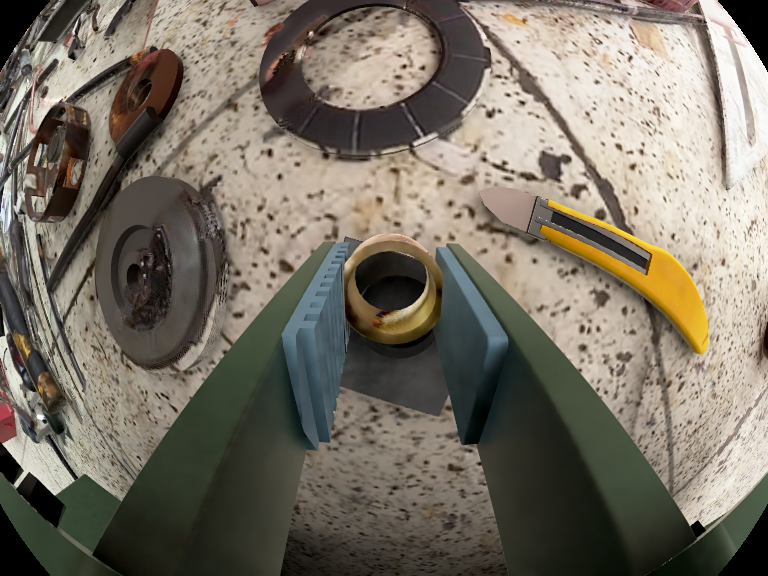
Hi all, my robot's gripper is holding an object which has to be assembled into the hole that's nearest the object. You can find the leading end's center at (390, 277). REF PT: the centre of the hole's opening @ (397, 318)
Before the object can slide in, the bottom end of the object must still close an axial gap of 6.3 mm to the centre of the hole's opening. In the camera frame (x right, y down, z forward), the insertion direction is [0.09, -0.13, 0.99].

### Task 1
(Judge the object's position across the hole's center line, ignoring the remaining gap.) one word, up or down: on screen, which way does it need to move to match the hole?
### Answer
down

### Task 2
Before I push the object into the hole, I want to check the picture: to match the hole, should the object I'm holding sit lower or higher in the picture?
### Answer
lower

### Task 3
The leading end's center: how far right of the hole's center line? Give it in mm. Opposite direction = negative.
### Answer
-2

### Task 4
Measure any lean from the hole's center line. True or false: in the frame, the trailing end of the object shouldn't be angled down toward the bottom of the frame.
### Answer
True

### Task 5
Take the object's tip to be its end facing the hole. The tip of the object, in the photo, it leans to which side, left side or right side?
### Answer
left

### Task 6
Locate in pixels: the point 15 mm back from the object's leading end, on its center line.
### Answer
(391, 291)

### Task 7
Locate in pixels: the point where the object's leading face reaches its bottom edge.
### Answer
(390, 320)

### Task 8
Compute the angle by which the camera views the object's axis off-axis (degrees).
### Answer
13.0°

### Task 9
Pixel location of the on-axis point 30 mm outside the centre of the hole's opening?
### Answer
(390, 349)

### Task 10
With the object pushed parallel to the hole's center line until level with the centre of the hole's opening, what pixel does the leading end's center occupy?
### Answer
(392, 275)

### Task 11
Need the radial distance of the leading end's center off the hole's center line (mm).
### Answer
14 mm
